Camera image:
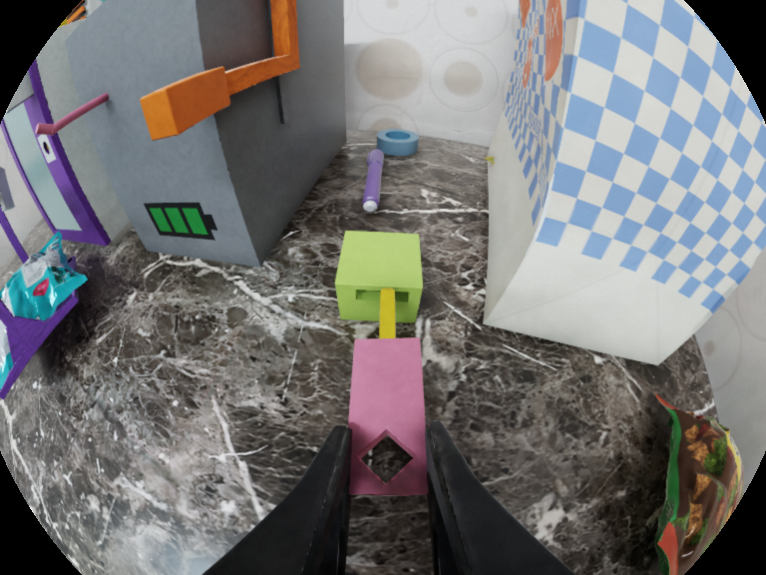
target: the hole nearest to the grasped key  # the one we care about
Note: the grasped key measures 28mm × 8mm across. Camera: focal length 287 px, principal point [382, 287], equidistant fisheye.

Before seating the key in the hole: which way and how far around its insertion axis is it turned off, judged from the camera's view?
counterclockwise 5°
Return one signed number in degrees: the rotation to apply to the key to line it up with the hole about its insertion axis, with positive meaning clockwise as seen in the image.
5
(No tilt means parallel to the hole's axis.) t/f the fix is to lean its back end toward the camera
false
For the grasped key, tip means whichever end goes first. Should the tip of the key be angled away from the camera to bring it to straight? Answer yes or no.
no
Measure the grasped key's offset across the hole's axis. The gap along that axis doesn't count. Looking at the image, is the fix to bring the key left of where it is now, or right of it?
The fix is to bring it left.
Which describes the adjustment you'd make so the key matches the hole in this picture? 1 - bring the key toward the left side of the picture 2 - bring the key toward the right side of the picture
1
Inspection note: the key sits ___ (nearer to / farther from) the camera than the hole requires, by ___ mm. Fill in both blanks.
Nearer to, 8.8 mm
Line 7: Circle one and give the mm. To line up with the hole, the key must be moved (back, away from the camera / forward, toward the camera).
Back, away from the camera, 8.8 mm
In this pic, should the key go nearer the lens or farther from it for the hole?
Farther
